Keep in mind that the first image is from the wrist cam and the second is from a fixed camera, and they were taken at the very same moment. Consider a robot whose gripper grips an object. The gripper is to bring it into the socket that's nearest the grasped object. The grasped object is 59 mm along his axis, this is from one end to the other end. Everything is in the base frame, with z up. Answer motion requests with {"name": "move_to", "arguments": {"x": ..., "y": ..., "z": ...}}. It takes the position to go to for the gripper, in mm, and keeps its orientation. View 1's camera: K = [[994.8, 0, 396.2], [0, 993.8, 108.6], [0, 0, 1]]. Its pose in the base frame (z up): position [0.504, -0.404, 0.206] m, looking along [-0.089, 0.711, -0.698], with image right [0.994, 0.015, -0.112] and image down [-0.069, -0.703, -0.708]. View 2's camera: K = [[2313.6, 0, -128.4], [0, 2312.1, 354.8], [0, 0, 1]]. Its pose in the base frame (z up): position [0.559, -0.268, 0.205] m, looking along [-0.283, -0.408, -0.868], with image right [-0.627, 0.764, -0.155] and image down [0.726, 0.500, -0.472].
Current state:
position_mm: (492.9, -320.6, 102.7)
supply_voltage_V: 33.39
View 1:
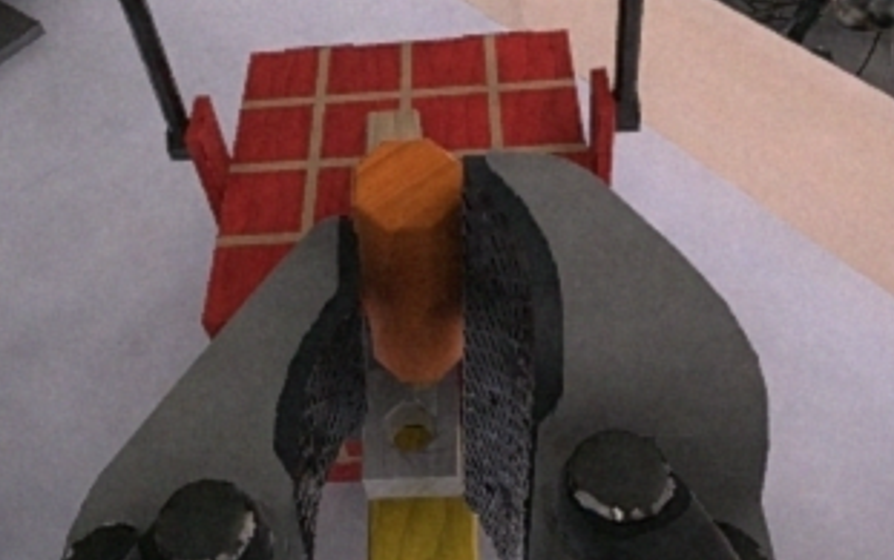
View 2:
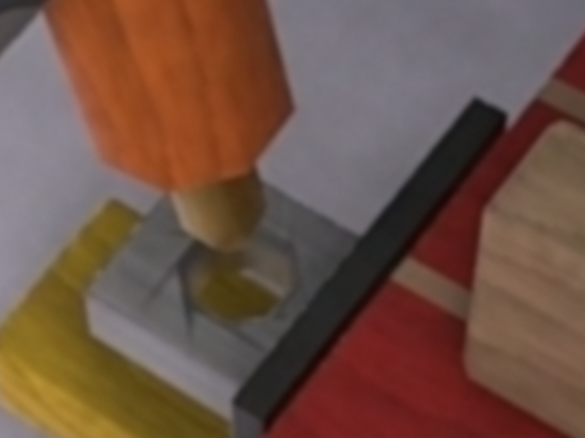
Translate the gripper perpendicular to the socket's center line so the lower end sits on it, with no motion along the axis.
{"name": "move_to", "arguments": {"x": 489.8, "y": -322.5, "z": 102.7}}
